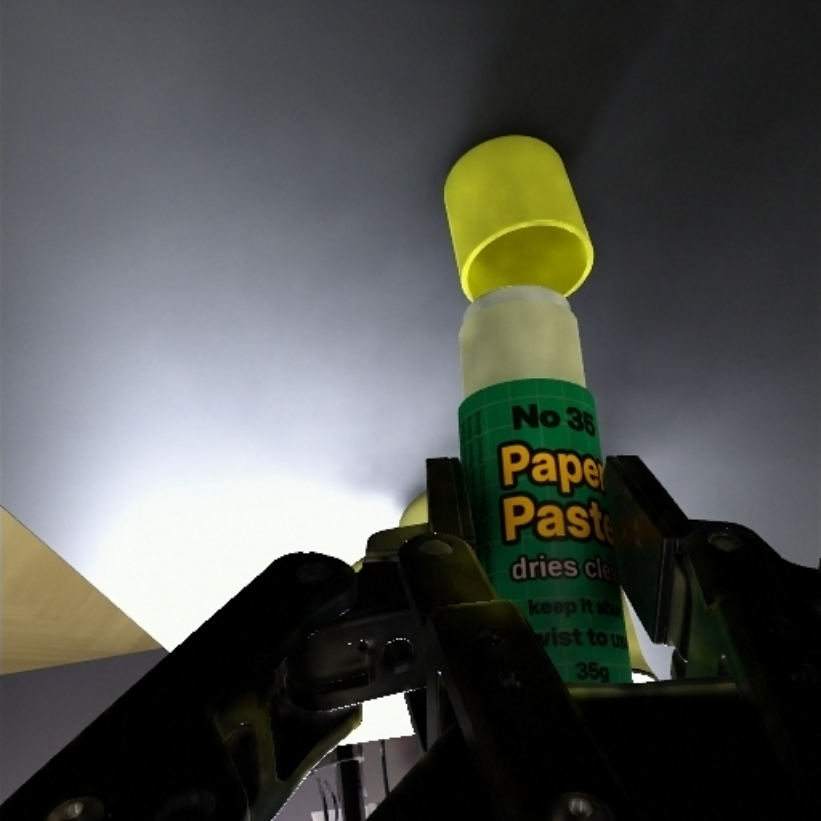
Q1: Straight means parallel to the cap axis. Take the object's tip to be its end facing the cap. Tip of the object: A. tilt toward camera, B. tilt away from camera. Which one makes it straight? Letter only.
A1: B
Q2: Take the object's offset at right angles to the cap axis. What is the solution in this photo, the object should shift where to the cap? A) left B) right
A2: B
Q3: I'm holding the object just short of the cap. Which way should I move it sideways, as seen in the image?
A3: Right.
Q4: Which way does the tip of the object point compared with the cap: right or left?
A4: Right
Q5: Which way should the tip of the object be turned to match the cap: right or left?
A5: Left
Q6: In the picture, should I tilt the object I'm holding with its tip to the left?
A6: Yes
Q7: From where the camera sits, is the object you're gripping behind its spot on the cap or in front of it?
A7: Behind
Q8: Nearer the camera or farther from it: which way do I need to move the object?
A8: Nearer the camera.
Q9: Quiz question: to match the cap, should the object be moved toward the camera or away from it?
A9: Toward it
